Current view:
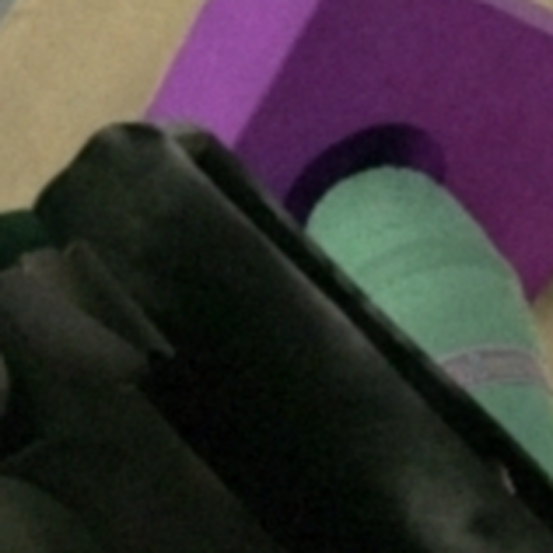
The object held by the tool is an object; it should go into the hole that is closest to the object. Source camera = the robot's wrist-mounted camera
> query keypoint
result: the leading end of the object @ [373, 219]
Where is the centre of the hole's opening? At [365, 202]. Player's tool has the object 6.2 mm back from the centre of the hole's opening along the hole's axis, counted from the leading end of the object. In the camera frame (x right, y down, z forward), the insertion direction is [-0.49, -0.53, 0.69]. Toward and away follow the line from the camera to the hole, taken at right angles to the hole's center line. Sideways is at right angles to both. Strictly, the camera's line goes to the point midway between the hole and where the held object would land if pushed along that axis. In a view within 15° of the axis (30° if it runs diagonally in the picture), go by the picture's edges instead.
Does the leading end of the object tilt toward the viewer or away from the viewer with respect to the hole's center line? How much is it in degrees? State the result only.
10° away
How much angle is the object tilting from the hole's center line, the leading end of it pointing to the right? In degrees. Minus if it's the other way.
+9
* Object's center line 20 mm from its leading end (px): [397, 273]
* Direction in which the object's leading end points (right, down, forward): [-0.29, -0.51, 0.81]
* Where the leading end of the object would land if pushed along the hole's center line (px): [362, 203]
